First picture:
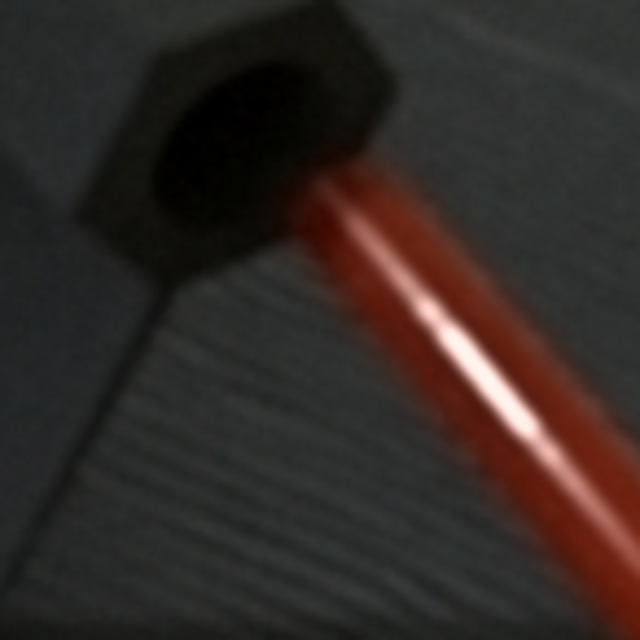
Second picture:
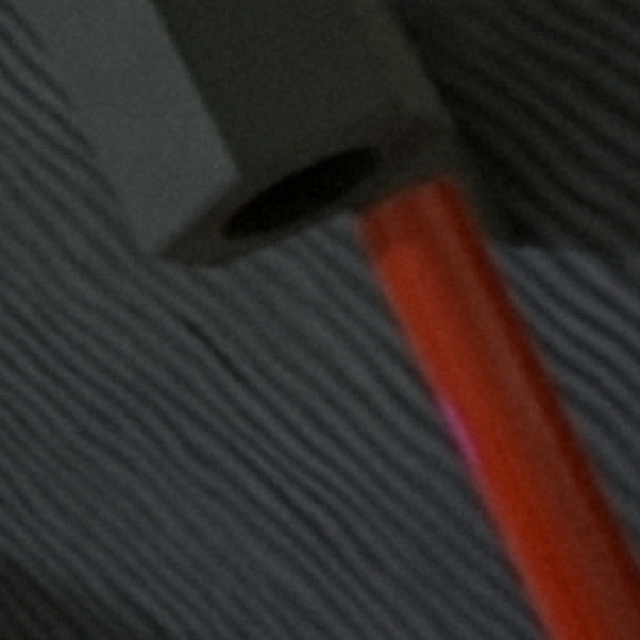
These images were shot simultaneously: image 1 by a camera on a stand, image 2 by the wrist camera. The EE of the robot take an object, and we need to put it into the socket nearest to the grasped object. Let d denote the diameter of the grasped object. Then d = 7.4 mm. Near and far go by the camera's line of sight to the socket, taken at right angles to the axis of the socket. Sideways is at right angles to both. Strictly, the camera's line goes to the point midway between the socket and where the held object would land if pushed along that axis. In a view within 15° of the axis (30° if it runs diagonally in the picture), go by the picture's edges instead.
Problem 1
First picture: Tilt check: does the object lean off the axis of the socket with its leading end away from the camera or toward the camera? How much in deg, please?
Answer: 1° away
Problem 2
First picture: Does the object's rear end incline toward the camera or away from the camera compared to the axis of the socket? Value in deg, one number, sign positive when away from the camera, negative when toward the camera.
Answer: -1
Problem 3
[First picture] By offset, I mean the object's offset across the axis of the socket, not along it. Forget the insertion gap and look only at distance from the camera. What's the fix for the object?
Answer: Move it toward the camera.
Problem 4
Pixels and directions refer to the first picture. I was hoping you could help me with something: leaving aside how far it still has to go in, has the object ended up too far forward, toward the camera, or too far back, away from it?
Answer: back
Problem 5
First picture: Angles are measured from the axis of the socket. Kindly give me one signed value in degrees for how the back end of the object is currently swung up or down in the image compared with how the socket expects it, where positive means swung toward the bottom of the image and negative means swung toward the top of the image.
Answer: +5°
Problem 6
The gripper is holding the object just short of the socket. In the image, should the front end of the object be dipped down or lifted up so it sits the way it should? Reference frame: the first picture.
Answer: down
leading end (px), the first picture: x=341, y=204
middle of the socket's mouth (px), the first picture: x=247, y=148
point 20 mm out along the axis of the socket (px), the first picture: x=452, y=349
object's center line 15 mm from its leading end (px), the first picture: x=474, y=362
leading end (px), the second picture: x=404, y=201
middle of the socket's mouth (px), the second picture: x=304, y=193
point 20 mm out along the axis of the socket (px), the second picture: x=440, y=453
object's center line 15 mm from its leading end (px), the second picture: x=500, y=402
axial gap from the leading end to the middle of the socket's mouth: 3.8 mm
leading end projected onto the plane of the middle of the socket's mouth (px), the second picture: x=378, y=153
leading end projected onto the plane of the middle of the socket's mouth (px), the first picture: x=305, y=169
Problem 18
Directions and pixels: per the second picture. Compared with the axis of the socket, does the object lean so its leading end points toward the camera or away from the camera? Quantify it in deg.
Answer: 4° toward
